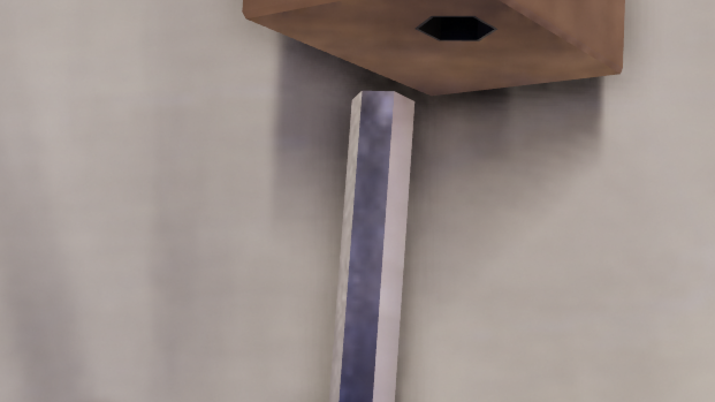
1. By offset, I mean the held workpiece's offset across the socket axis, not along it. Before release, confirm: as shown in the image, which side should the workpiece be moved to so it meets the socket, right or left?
Right
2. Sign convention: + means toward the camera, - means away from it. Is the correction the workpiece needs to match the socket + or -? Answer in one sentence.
The correction is +.
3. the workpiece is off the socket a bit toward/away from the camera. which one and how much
away, 3.2 mm
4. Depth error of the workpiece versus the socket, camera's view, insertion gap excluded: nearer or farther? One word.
farther
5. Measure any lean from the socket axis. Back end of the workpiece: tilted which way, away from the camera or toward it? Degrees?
Toward the camera, 3°
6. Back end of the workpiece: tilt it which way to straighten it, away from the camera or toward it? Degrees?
Away from the camera, 3°
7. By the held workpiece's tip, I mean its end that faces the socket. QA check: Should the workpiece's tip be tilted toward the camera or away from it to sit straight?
The tip should be tilted 3° toward the camera.
